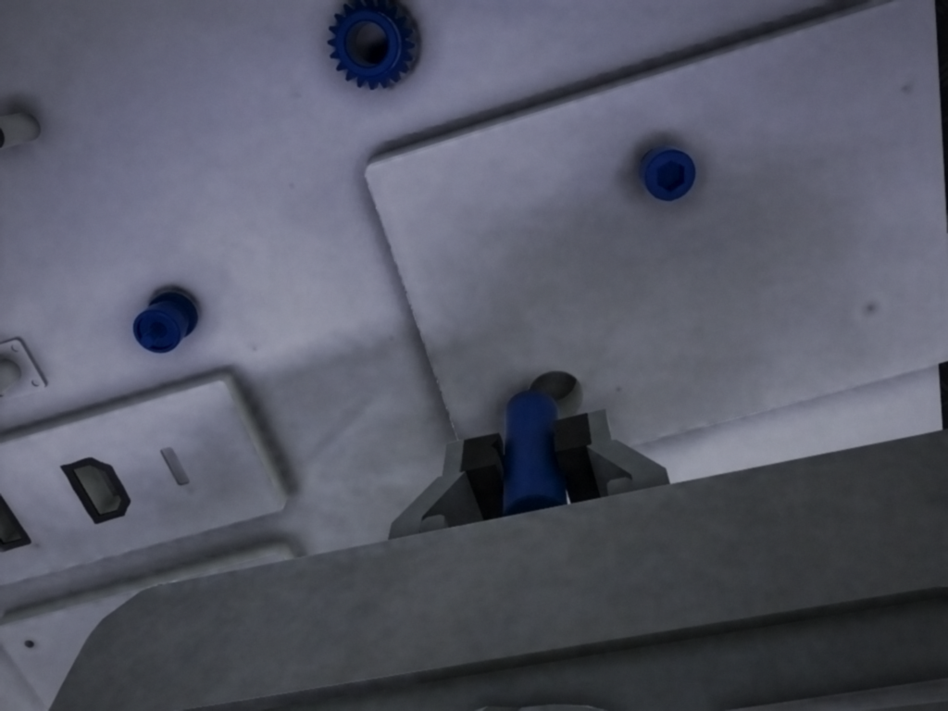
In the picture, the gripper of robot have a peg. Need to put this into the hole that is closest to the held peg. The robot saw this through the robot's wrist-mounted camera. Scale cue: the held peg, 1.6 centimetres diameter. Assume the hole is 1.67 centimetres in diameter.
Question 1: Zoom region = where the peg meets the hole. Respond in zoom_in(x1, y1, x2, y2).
zoom_in(450, 340, 650, 540)
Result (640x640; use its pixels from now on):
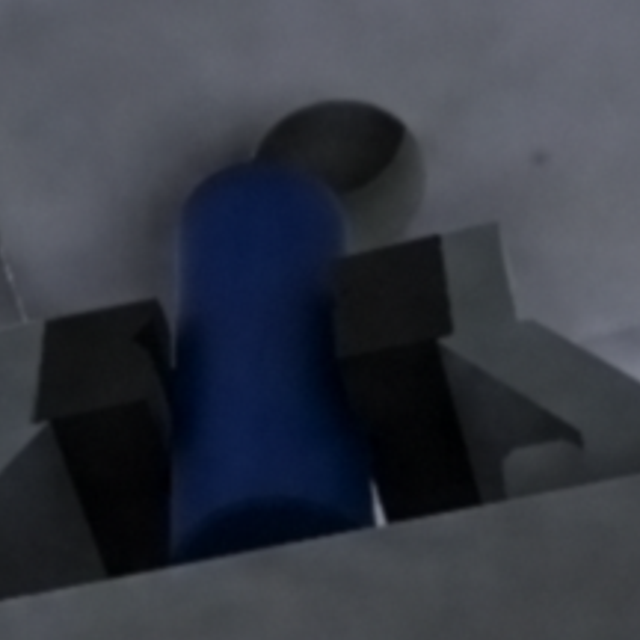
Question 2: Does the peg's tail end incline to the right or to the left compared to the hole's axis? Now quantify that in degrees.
5° left
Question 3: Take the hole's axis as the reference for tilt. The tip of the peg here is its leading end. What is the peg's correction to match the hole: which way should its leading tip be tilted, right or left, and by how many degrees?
Left, 5 degrees
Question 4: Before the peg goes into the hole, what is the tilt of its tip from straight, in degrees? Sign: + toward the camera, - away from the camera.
+5°
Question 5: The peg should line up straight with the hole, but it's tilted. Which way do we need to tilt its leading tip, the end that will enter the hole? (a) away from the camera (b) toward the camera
a
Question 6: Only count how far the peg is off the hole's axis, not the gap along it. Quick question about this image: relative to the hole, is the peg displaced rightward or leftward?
It's displaced leftward.
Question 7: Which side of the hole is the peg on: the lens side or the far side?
the far side
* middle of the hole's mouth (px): (336, 182)
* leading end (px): (261, 231)
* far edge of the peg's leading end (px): (278, 300)
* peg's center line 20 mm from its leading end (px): (266, 357)
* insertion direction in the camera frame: [-0.02, -0.39, 0.92]
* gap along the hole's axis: 4.8 mm
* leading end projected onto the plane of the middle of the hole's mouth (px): (257, 208)
